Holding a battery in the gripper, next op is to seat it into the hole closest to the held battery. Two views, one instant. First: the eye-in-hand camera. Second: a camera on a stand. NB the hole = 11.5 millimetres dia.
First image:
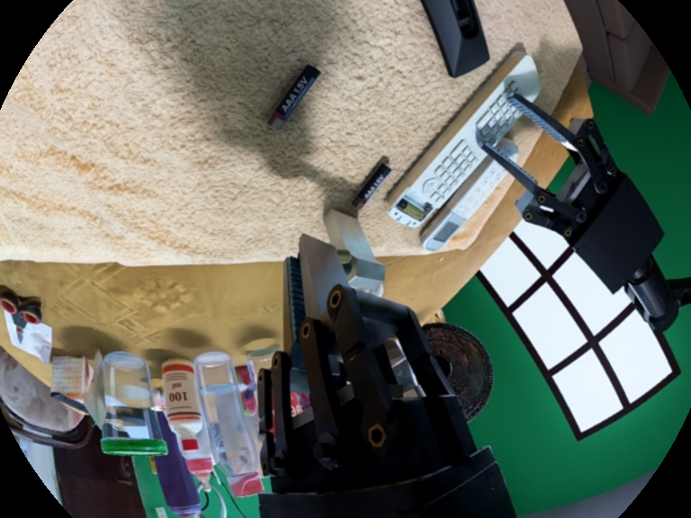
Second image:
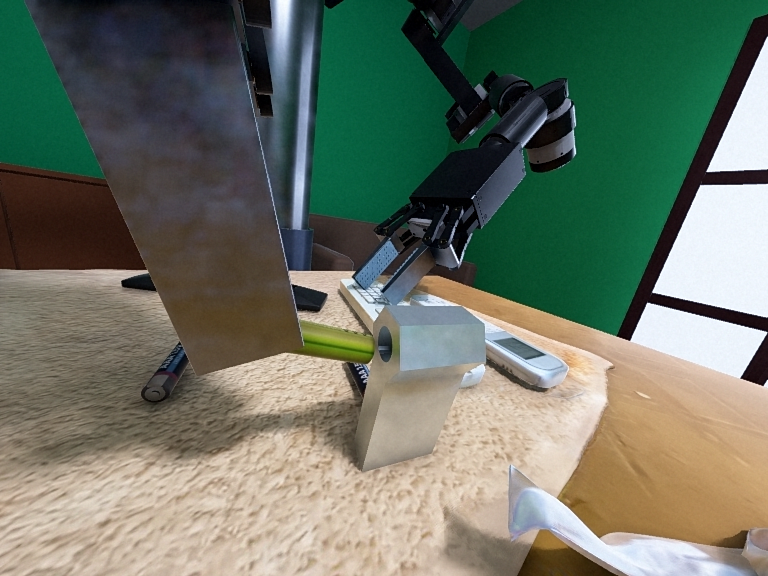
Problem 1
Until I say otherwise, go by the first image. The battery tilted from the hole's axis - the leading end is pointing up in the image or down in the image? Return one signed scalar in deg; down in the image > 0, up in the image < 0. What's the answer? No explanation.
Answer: -10

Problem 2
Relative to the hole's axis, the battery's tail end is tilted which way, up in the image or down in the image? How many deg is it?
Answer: 10° down

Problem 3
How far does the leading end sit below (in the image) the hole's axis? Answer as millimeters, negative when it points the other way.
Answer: -8.4

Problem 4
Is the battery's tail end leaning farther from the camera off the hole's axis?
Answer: no
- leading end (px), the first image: x=345, y=256
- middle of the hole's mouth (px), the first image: x=346, y=268
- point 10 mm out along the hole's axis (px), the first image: x=335, y=266
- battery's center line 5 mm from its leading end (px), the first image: x=341, y=256
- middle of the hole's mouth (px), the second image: x=384, y=343
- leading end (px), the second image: x=368, y=349
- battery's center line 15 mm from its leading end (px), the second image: x=328, y=342
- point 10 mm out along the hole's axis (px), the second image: x=355, y=345
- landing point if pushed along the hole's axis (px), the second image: x=375, y=349
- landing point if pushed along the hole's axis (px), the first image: x=348, y=257

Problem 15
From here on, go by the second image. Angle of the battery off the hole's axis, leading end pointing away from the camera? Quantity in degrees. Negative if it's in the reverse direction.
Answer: 8

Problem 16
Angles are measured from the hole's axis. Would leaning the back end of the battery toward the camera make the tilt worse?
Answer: Yes
